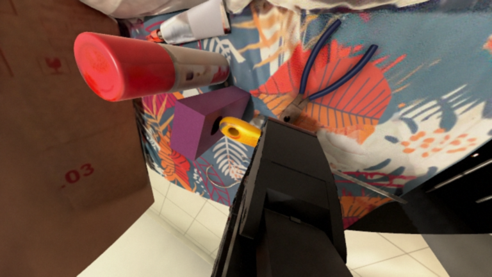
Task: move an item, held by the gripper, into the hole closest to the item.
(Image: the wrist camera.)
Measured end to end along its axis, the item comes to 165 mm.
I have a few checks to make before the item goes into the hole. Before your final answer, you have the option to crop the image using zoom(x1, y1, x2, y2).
zoom(190, 60, 290, 160)
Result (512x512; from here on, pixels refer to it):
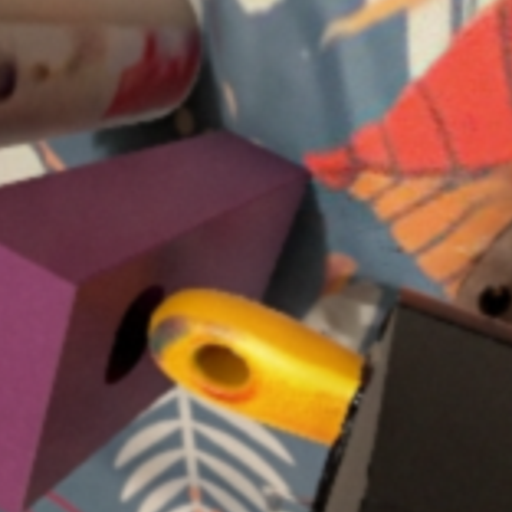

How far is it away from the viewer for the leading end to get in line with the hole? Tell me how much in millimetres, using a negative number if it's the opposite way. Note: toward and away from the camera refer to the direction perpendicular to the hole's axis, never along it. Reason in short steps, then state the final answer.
Leading end at (152, 317), hole at (134, 334)
Gap along the axis ≈ 2.4 mm
Pushed straight in, it lands at (141, 310)
Its miss has a component of 5.9 px toward the viewer
Scale that way ≈ 1.87 px/mm
Offset = 5.9 / 1.87 = 3.2 mm
Answer: 3.2

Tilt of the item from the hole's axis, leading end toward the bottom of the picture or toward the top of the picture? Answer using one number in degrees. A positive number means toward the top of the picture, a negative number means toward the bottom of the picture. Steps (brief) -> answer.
Leading end at (152, 317)
30 mm back along its center line: (305, 383)
If it were straight, that would be at (298, 396)
The difference has a component of 14.3 px toward the top of the picture
At about 5.73 px/mm, that's 14.3 / 5.73 = 2.5 mm
Its tail end leans asin(2.5 / 30) = 5° that way, so its leading end points toward the bottom of the picture
Answer: -5

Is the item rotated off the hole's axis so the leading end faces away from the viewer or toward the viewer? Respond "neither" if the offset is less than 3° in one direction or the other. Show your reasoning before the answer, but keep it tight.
If it were straight, the item would be seen about 71° from end-on
It's seen about 72° from end-on
Its tail end leans 72 - 71 = 1° away from the viewer, so its leading end points toward the viewer
Answer: neither
